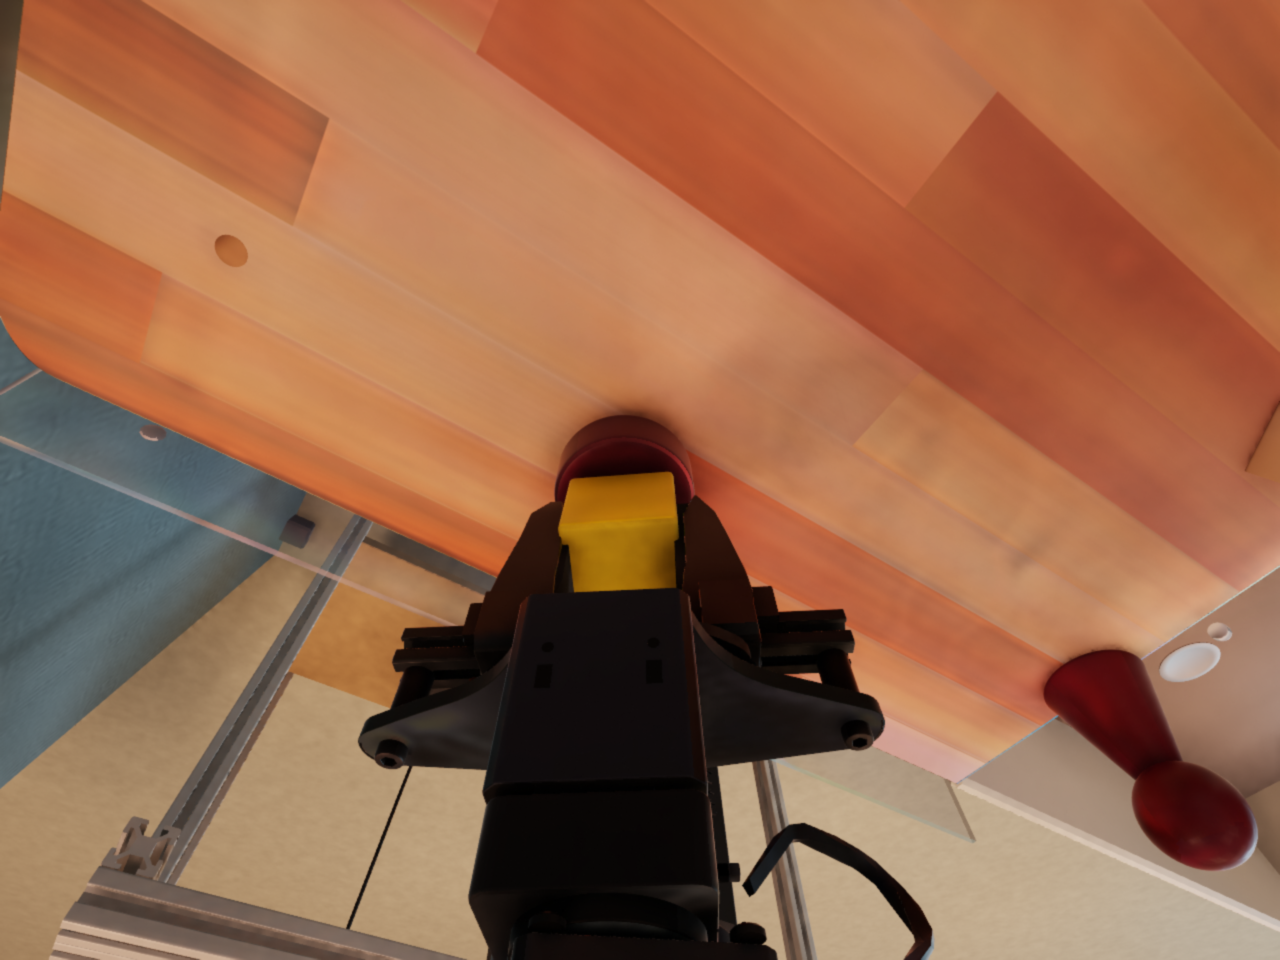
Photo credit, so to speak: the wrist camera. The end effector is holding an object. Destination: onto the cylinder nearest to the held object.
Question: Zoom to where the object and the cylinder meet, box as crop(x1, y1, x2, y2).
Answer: crop(500, 410, 780, 690)
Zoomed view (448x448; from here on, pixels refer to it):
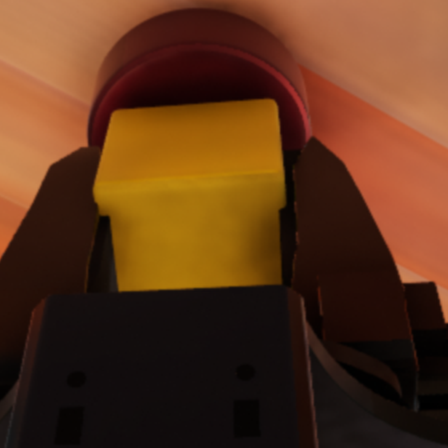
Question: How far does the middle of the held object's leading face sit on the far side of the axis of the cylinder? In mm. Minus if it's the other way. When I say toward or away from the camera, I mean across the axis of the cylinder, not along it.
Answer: 3.1
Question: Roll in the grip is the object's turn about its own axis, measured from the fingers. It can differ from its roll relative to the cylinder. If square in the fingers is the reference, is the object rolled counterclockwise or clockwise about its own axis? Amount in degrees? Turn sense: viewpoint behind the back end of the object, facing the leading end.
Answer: Counterclockwise, 1.5°
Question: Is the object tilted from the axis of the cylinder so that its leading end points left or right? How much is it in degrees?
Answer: Right, 1.2°
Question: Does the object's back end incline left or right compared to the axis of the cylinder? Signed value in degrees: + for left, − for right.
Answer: 1.2
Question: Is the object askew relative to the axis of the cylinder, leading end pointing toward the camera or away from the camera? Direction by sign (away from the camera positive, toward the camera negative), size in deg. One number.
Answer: 7.7
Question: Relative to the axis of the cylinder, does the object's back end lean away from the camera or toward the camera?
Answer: Toward
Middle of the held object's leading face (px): [200, 173]
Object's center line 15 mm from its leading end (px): [198, 214]
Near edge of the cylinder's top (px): [200, 47]
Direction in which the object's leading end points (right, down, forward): [0.01, -0.41, 0.91]
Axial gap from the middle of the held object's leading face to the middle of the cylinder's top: 4.7 mm
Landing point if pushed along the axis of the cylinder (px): [201, 158]
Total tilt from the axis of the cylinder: 7.8°
